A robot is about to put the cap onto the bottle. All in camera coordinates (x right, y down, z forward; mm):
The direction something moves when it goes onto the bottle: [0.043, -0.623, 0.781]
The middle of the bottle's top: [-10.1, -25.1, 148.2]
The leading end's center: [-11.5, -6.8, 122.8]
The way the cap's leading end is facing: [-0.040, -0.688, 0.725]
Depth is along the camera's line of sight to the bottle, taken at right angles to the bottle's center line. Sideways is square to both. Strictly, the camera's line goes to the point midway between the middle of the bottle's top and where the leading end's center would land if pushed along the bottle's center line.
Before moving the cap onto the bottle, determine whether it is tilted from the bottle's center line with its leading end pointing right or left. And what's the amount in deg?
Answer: 6° left
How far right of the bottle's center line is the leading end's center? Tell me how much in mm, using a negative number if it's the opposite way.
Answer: 0
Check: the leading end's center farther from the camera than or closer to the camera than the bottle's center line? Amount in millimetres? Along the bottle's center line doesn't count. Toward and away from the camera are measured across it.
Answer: 1 mm closer
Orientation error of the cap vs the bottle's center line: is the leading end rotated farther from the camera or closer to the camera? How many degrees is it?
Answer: 4° closer
